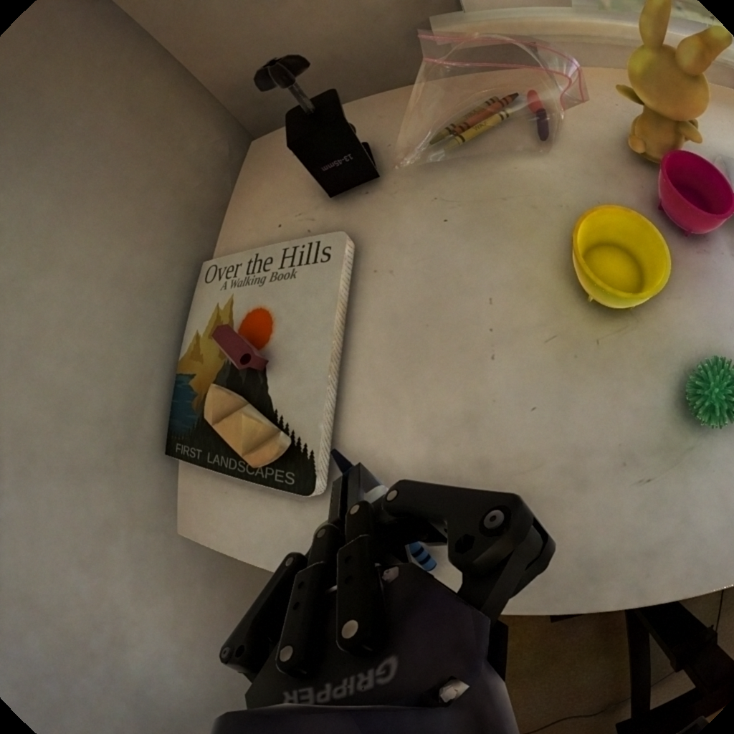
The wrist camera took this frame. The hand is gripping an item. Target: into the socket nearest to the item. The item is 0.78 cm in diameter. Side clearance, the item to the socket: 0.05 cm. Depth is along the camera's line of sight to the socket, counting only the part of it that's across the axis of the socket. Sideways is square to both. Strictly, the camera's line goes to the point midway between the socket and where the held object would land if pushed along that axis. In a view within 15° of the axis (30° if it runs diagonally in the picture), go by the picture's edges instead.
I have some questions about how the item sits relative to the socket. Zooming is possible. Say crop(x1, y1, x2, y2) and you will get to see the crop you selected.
crop(220, 290, 390, 460)
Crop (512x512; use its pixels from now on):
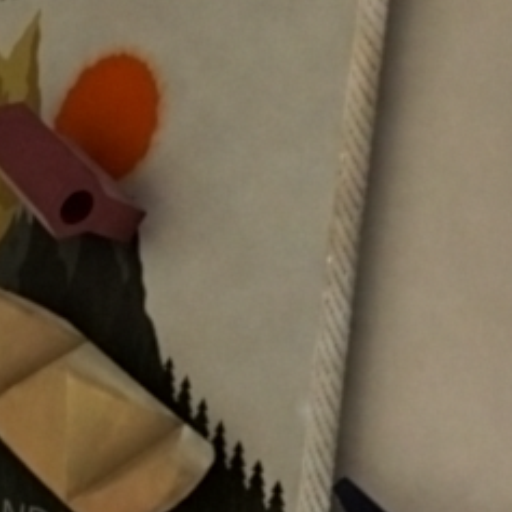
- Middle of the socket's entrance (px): (76, 207)
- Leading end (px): (337, 480)
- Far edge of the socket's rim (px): (86, 217)
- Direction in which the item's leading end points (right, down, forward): [-0.62, -0.77, 0.12]
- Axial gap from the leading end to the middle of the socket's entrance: 86.6 mm
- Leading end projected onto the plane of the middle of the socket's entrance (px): (70, 214)
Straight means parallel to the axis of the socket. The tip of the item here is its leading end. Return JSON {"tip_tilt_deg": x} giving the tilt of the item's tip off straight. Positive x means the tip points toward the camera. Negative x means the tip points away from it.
{"tip_tilt_deg": 22}
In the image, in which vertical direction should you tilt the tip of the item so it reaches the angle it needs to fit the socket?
Down
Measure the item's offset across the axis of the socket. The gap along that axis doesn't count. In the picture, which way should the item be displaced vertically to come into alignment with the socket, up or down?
Up
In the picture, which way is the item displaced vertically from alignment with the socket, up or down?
Down
